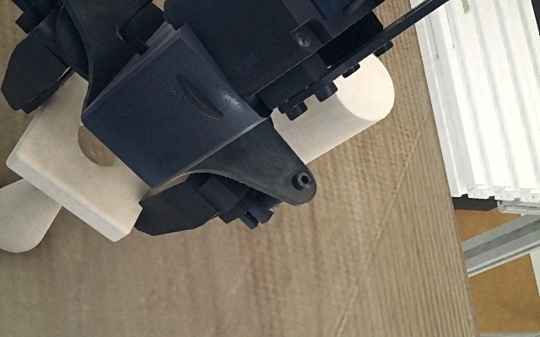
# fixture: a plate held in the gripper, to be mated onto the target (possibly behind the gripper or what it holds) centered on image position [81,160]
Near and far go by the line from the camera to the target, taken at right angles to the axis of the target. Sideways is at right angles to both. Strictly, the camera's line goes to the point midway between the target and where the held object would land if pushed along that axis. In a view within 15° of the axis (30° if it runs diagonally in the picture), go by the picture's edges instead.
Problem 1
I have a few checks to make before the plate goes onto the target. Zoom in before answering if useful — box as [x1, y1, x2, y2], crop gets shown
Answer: [0, 47, 290, 337]
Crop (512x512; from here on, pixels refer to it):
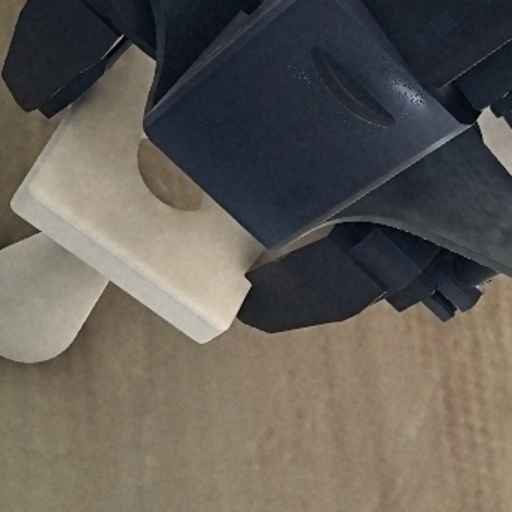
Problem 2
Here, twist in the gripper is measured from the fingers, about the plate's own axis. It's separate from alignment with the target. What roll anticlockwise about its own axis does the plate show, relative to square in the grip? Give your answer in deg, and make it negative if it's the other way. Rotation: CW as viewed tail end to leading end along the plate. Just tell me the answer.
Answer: +9
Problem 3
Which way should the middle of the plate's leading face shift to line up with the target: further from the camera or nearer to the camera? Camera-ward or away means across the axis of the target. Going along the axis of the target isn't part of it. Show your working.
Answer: Leading end at (160, 185), target at (143, 200)
Gap along the axis ≈ 0.8 mm
Pushed straight on, it lands at (158, 187)
Its miss has a component of 19.8 px further from the camera
Scale that way ≈ 4.62 px/mm
Offset = 19.8 / 4.62 = 4.3 mm
Final answer: Nearer
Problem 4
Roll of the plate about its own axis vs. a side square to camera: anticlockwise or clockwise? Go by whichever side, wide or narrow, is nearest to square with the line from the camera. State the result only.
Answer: Anticlockwise
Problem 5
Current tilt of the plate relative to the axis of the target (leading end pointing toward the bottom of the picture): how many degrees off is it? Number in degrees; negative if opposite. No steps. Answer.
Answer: -1
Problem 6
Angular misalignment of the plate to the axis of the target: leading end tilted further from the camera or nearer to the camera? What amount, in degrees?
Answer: Nearer, 1 degree
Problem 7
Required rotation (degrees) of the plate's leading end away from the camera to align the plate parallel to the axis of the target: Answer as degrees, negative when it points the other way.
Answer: +1
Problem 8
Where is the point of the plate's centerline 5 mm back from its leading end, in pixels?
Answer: (172, 176)
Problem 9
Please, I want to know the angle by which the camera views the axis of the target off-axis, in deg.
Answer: 32 degrees
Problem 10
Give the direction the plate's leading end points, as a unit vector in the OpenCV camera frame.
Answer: [-0.56, 0.34, 0.76]
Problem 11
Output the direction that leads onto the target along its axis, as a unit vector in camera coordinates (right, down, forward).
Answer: [-0.54, 0.35, 0.77]
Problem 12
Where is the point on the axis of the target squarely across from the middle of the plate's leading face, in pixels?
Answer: (145, 199)
